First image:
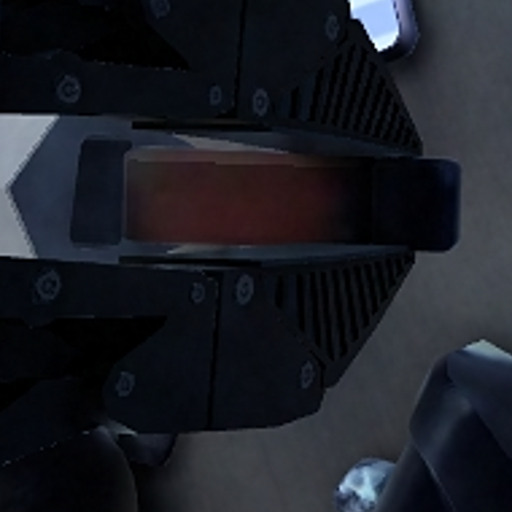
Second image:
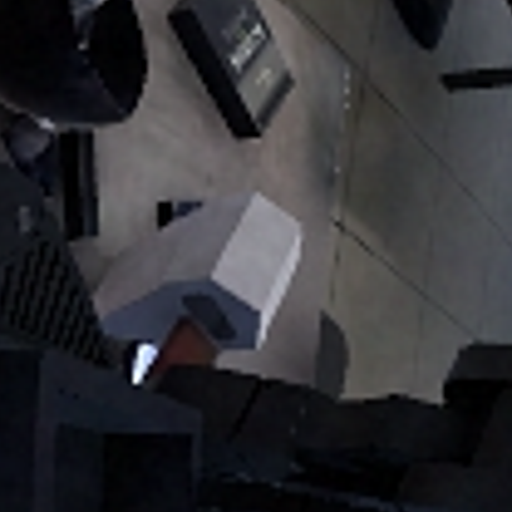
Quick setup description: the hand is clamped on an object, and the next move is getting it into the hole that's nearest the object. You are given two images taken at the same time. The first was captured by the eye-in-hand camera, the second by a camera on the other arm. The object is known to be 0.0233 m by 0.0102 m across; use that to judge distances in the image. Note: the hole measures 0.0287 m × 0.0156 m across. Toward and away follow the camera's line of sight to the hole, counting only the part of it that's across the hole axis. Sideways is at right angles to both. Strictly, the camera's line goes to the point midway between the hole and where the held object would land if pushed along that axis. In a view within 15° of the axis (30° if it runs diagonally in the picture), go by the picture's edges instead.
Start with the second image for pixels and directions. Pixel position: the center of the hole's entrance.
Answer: x=209, y=317
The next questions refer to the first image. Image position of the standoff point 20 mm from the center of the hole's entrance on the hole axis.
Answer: x=174, y=195
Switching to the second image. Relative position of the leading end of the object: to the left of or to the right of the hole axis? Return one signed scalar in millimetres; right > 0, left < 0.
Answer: -0.2
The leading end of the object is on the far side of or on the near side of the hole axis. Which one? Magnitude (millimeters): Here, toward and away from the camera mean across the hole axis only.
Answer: 0.1 mm to the far side
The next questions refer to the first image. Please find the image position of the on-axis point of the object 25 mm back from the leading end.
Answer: x=229, y=197
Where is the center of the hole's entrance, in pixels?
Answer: x=102, y=192
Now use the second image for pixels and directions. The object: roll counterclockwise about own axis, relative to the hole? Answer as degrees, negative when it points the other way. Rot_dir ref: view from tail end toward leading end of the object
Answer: 7
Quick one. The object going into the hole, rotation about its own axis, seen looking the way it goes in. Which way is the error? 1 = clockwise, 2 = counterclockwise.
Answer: 2
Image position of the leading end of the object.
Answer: x=201, y=331
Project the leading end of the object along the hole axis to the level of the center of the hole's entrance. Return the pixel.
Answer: x=208, y=317
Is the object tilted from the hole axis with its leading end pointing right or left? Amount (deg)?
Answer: 4 deg right
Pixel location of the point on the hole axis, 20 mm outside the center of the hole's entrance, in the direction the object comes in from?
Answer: x=190, y=355
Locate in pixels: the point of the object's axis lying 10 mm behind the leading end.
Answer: x=190, y=351
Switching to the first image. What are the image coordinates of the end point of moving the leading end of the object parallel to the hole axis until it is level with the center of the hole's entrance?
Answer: x=103, y=192
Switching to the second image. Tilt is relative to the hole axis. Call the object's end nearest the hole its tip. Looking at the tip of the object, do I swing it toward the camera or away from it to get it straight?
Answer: Away
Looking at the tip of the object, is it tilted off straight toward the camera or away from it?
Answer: Toward
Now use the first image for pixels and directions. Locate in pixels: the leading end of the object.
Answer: x=130, y=193
